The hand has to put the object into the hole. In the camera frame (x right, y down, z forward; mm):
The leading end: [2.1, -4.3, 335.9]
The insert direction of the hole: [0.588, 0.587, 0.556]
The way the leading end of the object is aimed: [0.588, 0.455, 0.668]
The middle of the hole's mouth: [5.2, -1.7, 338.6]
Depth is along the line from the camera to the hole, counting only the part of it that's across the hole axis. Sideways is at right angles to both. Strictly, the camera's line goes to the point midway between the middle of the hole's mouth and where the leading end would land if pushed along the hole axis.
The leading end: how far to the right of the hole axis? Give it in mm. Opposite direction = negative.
0
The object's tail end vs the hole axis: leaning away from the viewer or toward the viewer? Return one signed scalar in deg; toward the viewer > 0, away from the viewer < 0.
8
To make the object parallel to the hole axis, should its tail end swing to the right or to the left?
Right
